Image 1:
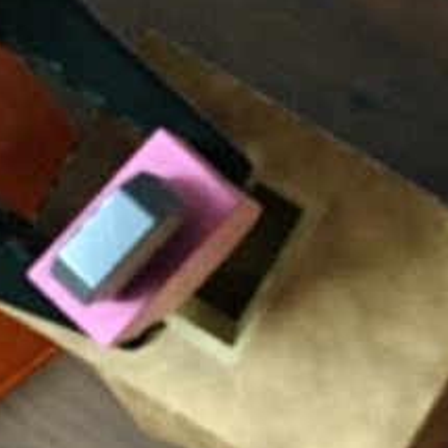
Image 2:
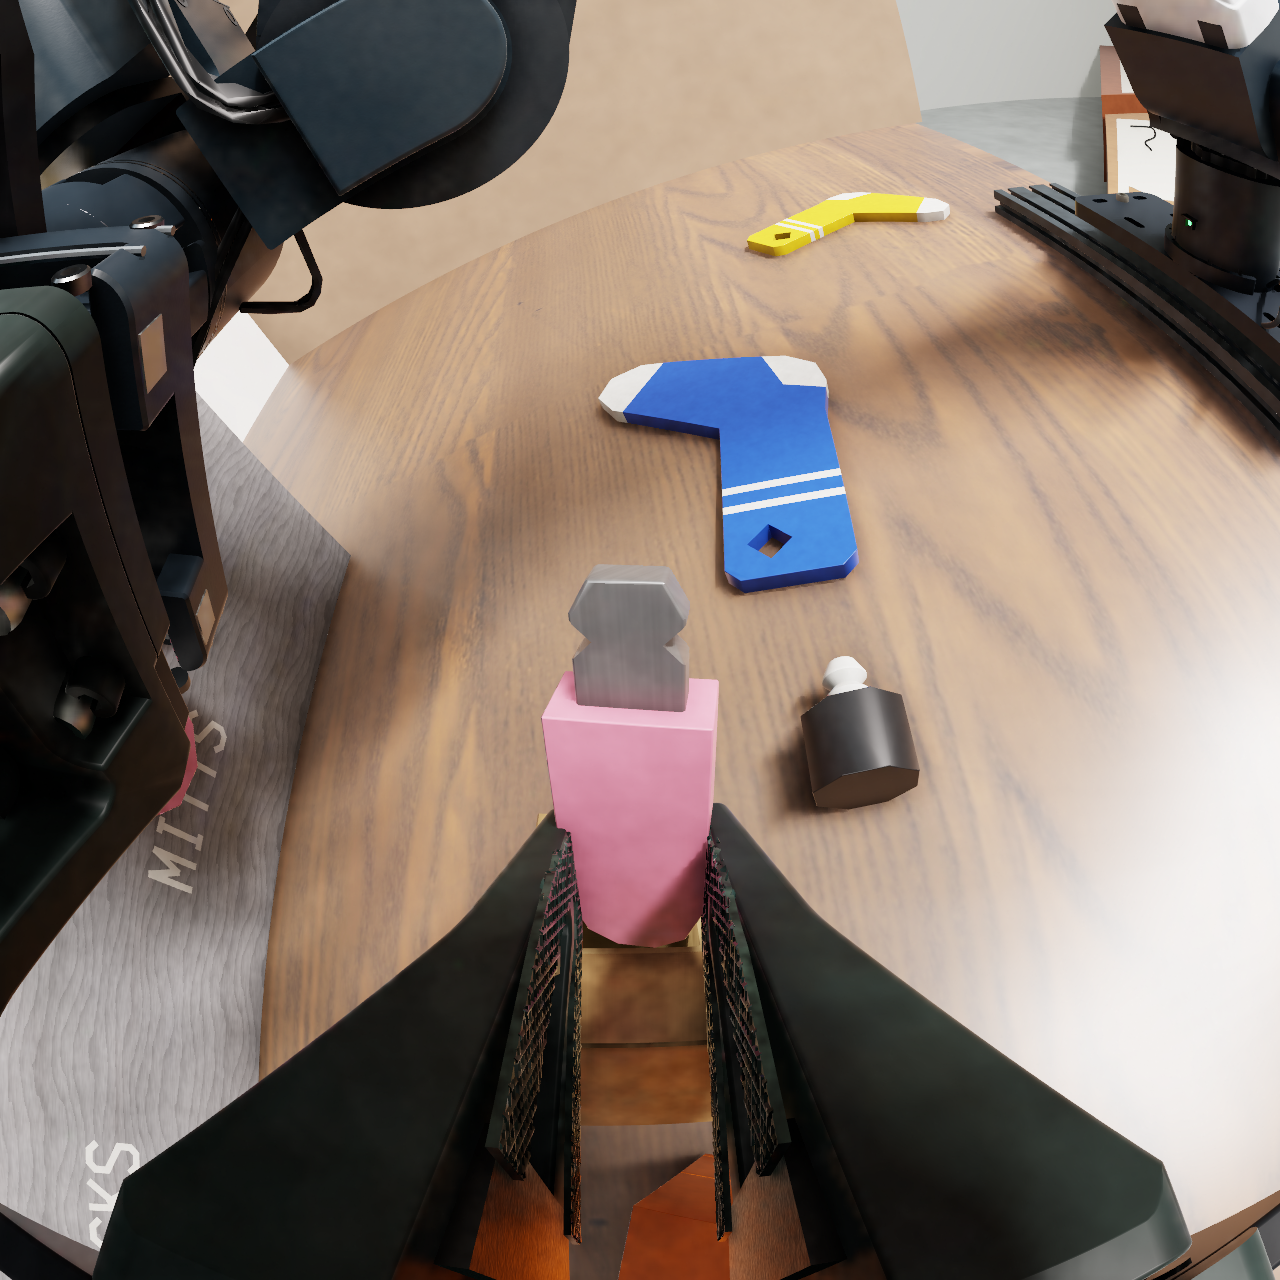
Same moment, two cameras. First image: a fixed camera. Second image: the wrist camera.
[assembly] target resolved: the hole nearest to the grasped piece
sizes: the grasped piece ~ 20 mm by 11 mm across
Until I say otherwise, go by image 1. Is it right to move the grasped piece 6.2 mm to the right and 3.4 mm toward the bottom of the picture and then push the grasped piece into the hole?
Not yet. Swing the grasped piece's rear end 3° to the right and 6° toward the bottom of the picture, pivoting on its leading end. Roll it 12° anticlockwise, as seen from its rear end. Then make that move, and slide it straight in.
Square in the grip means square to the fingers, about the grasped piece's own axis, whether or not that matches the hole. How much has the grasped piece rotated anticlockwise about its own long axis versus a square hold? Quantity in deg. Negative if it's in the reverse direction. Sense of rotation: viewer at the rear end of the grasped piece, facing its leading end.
-10
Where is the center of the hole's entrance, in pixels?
(234, 258)
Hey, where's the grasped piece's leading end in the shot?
(183, 239)
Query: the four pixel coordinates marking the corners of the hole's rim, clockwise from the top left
(235, 168), (313, 214), (233, 349), (155, 303)
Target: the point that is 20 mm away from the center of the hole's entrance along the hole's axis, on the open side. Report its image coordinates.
(228, 277)
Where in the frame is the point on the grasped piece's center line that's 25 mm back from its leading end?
(157, 238)
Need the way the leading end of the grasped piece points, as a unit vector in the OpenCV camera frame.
[0.10, 0.07, 0.99]
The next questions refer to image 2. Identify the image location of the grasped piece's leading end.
(642, 919)
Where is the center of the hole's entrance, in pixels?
(637, 922)
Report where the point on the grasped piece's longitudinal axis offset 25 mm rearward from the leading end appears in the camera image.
(637, 808)
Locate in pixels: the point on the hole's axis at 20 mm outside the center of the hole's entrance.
(640, 839)
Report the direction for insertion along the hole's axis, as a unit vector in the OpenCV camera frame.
[-0.03, 0.93, 0.37]
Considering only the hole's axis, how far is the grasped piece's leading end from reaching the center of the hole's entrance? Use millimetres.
8.5 mm
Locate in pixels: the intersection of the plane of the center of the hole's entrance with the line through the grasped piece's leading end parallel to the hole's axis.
(640, 952)
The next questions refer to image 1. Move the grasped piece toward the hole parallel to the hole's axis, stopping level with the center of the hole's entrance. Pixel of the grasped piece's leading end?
(187, 233)
